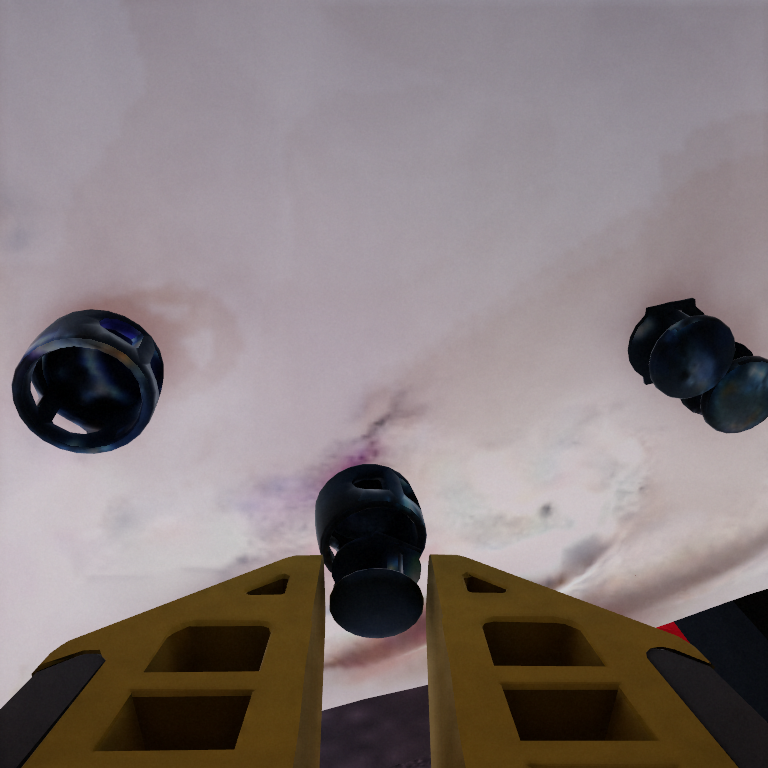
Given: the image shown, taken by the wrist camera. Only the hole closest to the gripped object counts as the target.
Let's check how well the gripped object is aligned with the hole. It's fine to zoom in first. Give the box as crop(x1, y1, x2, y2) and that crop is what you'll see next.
crop(290, 450, 460, 620)
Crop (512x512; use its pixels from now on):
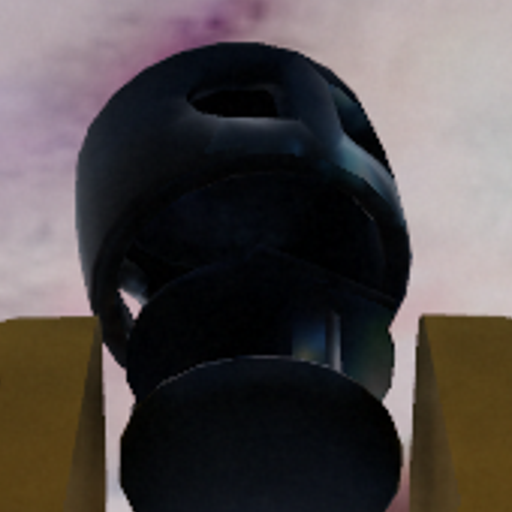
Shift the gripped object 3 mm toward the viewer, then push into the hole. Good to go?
No. Swing the gripped object's back end 10° to the right and 4° toward the viewer, pivoting on its leading end. Then make that move, and slide it straight in.
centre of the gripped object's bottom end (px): (260, 351)
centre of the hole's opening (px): (254, 287)
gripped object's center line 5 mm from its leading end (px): (260, 433)
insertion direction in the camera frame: [-0.17, -0.43, 0.89]
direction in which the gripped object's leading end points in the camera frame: [-0.01, -0.52, 0.85]
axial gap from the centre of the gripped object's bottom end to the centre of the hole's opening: 2 mm
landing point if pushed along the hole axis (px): (254, 328)
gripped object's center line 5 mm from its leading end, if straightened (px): (276, 424)
